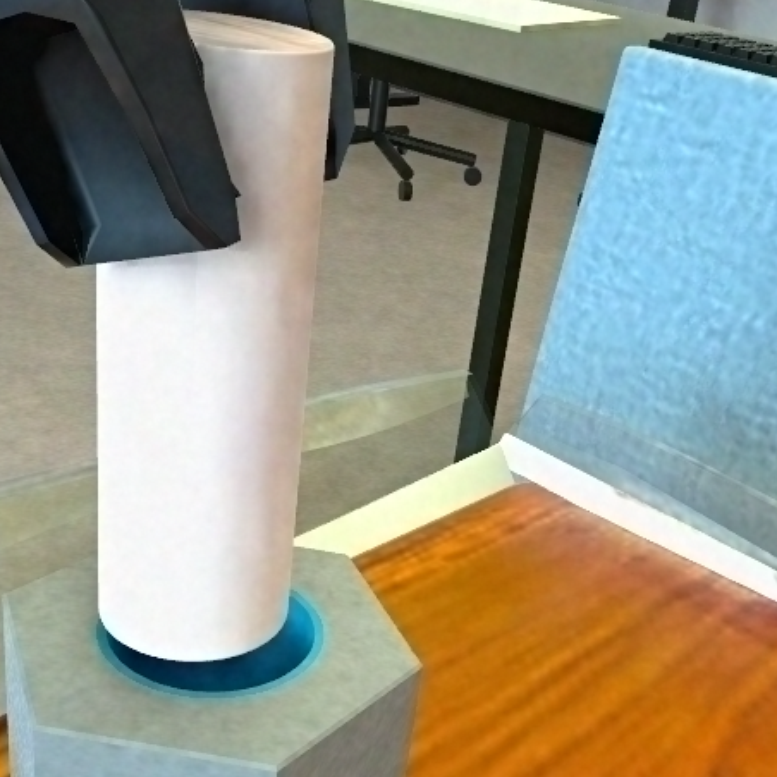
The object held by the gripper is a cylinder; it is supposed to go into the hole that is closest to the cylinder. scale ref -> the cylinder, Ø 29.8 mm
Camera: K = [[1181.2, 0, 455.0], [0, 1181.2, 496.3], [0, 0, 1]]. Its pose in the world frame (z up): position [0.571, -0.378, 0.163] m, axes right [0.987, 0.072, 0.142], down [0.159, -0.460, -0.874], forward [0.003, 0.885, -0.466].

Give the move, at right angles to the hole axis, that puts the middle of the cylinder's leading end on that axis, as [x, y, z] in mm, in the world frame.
[2.4, 3.1, 0.0]
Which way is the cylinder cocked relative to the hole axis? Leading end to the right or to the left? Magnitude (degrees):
0 deg
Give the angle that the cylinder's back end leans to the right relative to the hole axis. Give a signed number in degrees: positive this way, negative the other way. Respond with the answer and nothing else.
0
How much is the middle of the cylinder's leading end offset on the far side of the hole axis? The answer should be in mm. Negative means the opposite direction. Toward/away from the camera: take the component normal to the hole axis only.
-2.5
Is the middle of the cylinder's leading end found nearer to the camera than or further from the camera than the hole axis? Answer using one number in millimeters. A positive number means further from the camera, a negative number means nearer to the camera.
-2.5
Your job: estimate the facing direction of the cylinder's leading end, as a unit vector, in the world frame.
[0.01, 0.00, -1.00]
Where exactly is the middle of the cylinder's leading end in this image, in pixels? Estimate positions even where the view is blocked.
(194, 607)
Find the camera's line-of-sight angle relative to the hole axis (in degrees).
55 deg
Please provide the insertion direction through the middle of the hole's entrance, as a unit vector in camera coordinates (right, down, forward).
[-0.14, 0.87, 0.47]
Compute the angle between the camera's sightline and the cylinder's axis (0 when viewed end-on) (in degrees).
56 deg
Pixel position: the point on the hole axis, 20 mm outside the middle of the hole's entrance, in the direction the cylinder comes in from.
(218, 524)
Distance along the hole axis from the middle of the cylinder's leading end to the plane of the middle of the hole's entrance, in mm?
5.8 mm
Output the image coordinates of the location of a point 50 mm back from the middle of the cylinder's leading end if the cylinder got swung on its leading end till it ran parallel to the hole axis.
(208, 315)
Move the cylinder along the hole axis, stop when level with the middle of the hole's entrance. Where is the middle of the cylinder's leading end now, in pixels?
(193, 636)
